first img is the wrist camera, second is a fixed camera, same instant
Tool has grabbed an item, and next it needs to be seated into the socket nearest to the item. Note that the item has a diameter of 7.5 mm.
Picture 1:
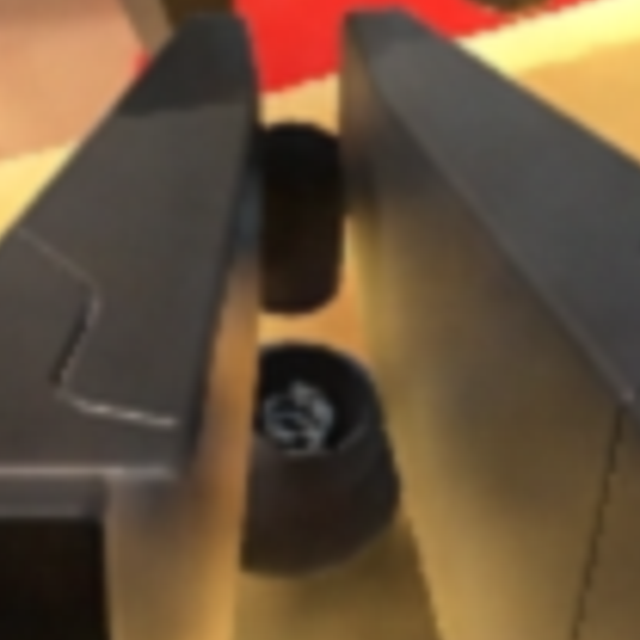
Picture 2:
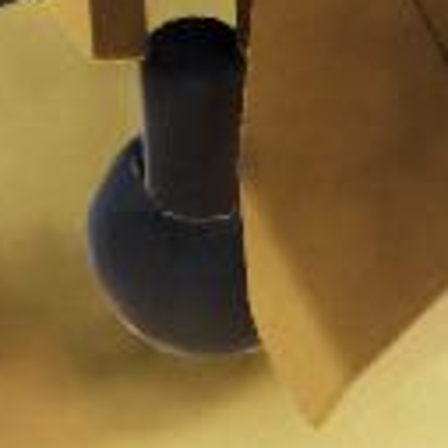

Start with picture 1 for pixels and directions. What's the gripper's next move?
Tilt the item's upper end 5.4 deg right, pivoting on its leading end. Move the item 2.5 mm right and 8.6 mm towards the camera. Then guide it straight in.
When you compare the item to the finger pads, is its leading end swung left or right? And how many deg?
0.0 deg
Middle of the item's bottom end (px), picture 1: [288, 282]
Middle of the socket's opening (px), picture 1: [301, 399]
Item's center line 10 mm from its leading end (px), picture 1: [293, 180]
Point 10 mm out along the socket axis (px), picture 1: [321, 305]
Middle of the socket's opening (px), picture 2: [196, 151]
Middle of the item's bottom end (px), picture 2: [201, 191]
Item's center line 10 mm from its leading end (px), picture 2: [194, 75]
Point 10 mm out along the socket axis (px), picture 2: [177, 35]
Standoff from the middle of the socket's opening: 2.5 mm
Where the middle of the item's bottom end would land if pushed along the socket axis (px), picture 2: [206, 220]
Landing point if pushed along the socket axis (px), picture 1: [284, 305]
